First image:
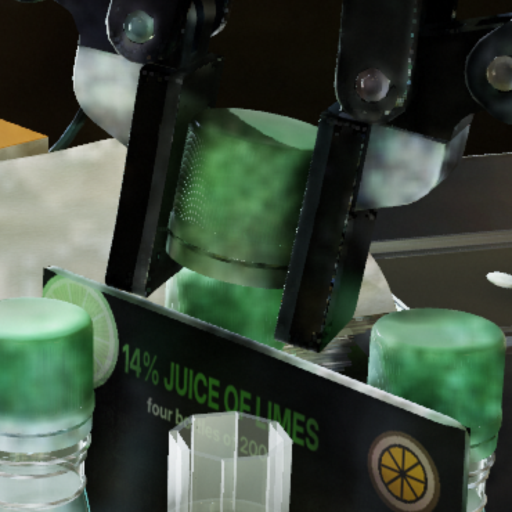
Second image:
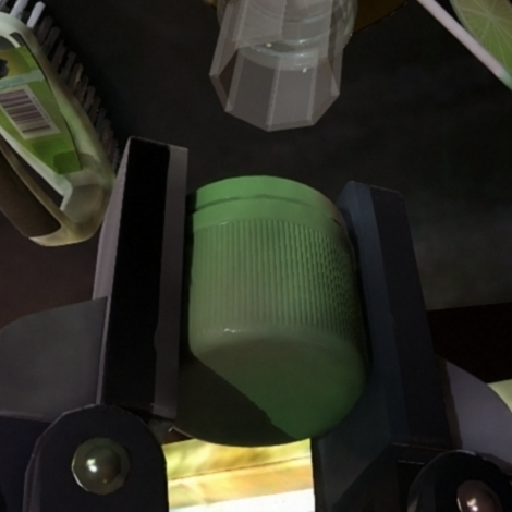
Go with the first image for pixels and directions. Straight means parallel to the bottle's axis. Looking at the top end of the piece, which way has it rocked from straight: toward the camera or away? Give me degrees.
Away from the camera, 2°
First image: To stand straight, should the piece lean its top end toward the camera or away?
toward
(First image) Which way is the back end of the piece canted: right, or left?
It's canted right.
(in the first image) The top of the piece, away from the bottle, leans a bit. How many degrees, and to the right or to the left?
9° to the right
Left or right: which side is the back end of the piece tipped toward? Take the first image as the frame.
Right
